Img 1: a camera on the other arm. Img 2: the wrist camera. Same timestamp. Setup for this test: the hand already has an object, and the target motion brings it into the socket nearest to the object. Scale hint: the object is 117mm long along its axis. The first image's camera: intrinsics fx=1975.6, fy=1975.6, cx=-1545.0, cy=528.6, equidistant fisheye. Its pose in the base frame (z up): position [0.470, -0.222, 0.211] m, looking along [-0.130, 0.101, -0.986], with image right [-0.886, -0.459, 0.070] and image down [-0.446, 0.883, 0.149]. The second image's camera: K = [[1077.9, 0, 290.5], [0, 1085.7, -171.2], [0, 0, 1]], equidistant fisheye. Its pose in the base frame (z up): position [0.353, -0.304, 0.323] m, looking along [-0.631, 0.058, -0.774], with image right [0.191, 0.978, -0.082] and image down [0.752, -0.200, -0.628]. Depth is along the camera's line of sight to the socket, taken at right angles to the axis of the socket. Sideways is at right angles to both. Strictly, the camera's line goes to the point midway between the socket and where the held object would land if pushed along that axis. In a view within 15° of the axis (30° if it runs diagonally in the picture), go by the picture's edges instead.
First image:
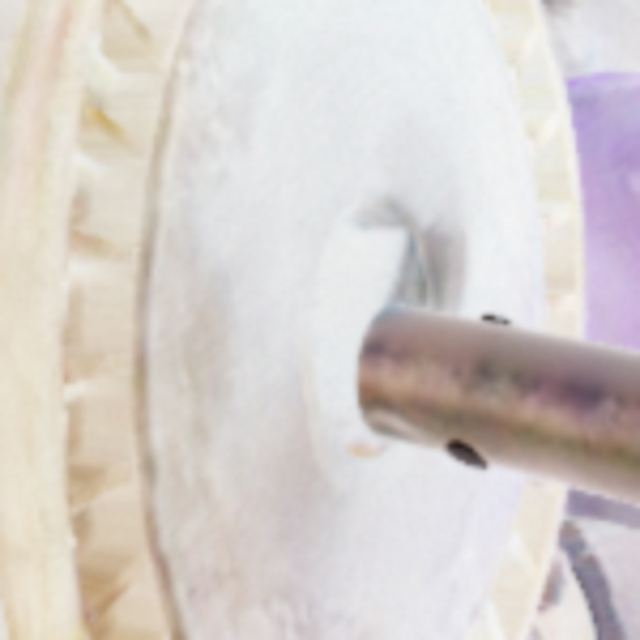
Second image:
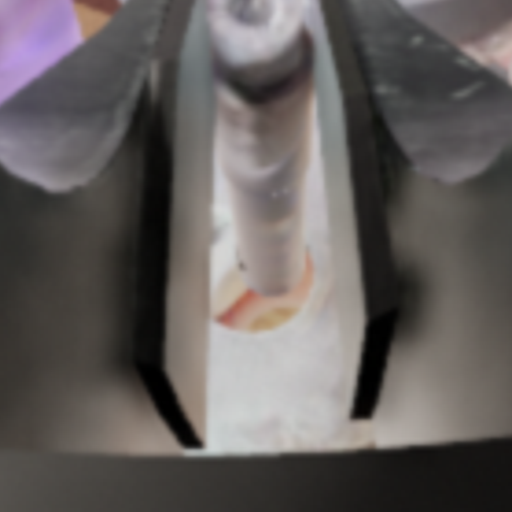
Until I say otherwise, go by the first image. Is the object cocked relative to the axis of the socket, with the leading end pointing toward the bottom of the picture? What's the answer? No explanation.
no

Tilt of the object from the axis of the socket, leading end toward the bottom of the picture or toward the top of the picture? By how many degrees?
up, 3.5 degrees

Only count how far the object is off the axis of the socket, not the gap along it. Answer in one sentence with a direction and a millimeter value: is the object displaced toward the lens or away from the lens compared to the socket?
It is displaced 2.5 mm toward the lens.

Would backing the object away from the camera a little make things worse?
No

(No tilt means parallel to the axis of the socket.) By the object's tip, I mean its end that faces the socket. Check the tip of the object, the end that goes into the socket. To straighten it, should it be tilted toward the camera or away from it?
Toward the camera

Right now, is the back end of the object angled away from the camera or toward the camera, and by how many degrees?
Toward the camera, 2.9 degrees
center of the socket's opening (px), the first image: [375, 330]
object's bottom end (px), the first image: [387, 369]
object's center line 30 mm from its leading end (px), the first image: [605, 420]
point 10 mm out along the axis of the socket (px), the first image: [446, 338]
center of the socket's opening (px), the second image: [252, 273]
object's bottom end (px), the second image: [272, 267]
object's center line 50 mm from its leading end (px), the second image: [267, 191]
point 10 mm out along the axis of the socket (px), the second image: [247, 261]
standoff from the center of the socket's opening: 3.5 mm
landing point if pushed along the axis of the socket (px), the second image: [273, 271]
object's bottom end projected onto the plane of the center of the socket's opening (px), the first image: [362, 366]
